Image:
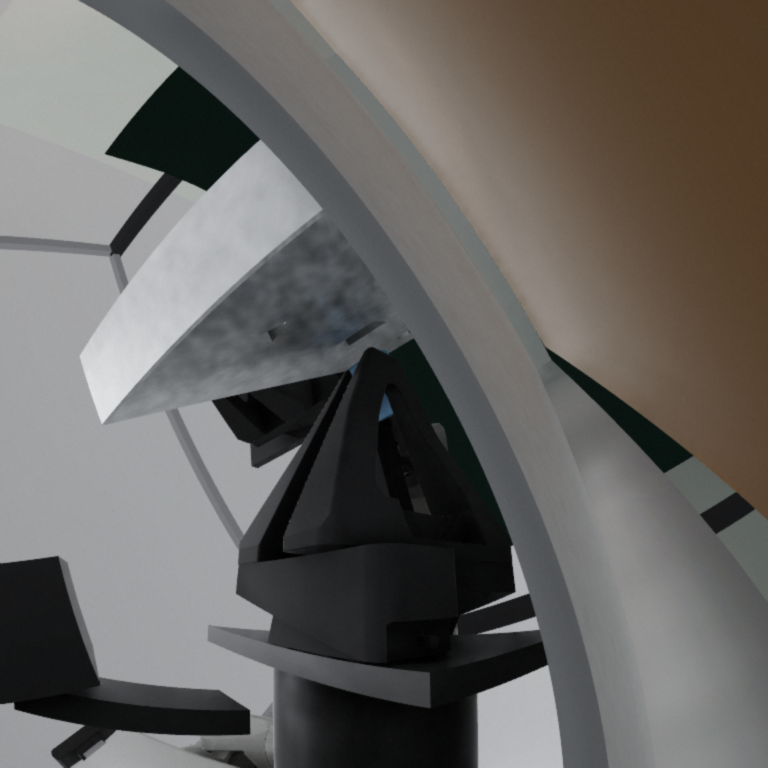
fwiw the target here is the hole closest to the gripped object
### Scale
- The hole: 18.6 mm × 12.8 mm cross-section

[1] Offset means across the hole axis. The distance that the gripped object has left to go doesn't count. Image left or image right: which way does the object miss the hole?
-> Image left

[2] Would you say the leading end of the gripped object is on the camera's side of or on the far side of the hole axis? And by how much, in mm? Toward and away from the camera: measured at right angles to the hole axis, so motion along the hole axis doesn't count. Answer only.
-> far side, 0.6 mm

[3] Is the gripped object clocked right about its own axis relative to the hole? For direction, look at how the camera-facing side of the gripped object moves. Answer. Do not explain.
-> no

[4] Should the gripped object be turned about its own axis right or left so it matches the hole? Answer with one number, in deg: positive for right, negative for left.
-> 8
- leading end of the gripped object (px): (366, 357)
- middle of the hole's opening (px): (360, 334)
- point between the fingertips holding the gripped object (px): (371, 366)
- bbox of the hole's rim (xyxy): [334, 320, 386, 346]
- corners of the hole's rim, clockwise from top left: (334, 346), (374, 320), (386, 321), (349, 345)
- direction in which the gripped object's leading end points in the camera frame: [-0.48, -0.87, 0.08]
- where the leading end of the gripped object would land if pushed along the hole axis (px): (355, 337)
